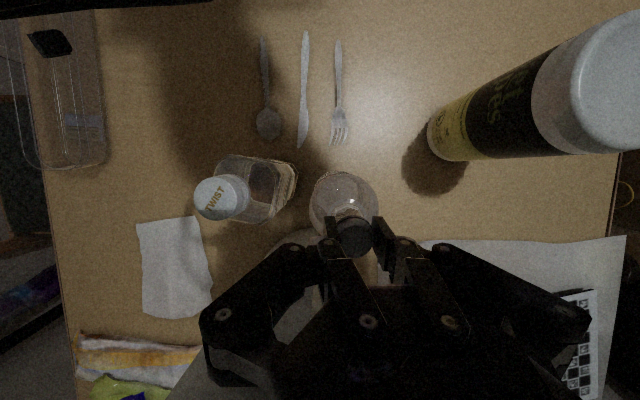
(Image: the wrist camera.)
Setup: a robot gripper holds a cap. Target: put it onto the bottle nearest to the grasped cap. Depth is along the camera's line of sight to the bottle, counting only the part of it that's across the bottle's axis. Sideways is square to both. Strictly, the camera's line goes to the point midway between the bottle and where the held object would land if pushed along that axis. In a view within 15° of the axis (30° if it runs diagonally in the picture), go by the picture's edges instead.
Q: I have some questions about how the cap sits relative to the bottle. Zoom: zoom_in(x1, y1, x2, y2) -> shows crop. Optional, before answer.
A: zoom_in(300, 160, 410, 270)
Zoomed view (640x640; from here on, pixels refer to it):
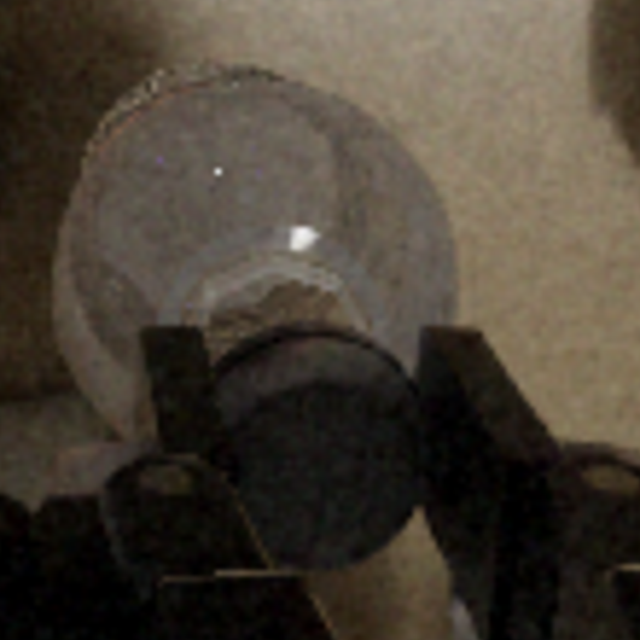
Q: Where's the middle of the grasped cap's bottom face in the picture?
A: (304, 434)
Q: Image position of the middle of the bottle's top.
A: (278, 356)
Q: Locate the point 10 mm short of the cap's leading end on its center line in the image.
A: (318, 472)
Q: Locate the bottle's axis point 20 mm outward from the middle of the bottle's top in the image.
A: (296, 397)
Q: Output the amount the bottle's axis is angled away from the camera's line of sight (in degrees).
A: 14.1°
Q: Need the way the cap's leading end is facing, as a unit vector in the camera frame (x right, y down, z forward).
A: [-0.04, -0.31, 0.95]
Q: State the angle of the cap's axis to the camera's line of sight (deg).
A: 28.0°
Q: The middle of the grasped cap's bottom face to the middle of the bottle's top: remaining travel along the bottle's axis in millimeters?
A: Unclear from nearly end-on: roughly 0 to 16 mm. A look from the side would help.
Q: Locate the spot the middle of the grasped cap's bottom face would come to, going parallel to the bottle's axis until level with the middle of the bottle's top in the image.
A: (299, 422)
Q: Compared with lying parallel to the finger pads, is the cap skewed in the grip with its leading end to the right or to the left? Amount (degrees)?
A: Left, 0.2°
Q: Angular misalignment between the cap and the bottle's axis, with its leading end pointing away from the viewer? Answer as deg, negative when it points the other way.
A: -10.6
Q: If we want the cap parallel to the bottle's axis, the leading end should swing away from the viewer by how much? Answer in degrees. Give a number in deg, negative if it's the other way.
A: +10.6
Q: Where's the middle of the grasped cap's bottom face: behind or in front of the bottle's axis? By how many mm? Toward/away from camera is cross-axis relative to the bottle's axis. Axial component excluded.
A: Behind, 8.9 mm
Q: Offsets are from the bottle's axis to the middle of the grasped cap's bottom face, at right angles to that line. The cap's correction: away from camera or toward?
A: Toward the camera.
